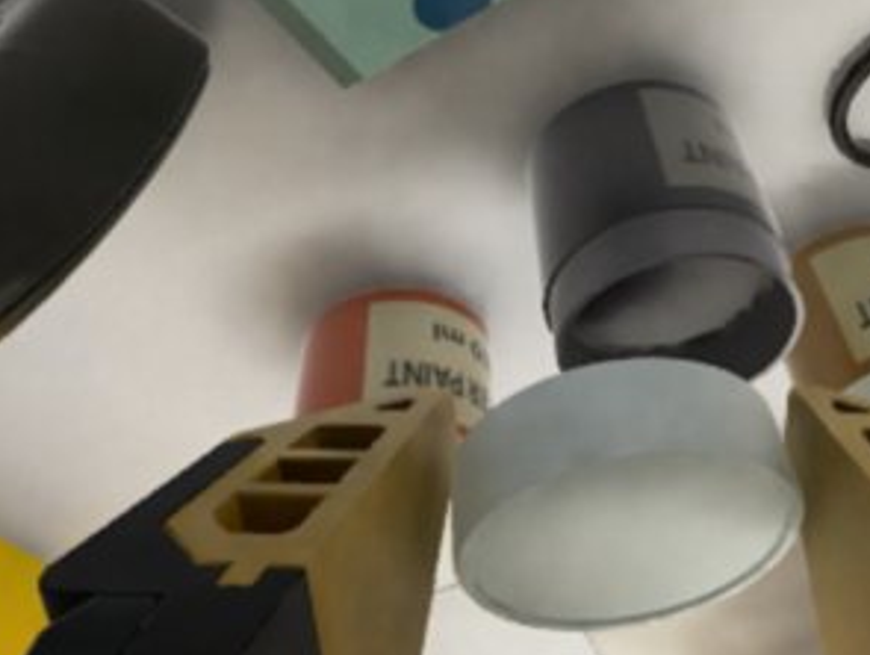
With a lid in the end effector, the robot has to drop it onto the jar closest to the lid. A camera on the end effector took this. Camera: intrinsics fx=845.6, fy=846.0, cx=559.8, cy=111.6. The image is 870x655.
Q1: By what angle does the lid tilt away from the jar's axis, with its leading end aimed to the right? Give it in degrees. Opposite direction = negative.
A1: -0.5
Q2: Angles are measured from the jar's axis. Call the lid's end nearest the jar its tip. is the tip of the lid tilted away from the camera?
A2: yes
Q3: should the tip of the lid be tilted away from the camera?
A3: no
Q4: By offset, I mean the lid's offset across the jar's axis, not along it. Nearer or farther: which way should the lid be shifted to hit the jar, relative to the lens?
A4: Farther
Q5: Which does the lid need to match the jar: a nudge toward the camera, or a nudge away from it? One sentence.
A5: It needs a nudge away from the camera.
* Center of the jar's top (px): (680, 339)
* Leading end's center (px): (614, 459)
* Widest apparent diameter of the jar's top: 254 px
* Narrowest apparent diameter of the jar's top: 152 px
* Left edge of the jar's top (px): (556, 366)
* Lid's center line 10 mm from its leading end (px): (625, 518)
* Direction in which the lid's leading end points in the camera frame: [-0.12, -0.59, 0.80]
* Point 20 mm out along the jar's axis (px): (706, 433)
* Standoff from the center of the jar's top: 24.2 mm
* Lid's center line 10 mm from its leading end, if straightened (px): (625, 519)
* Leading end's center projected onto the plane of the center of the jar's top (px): (593, 340)
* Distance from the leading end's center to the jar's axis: 17.1 mm
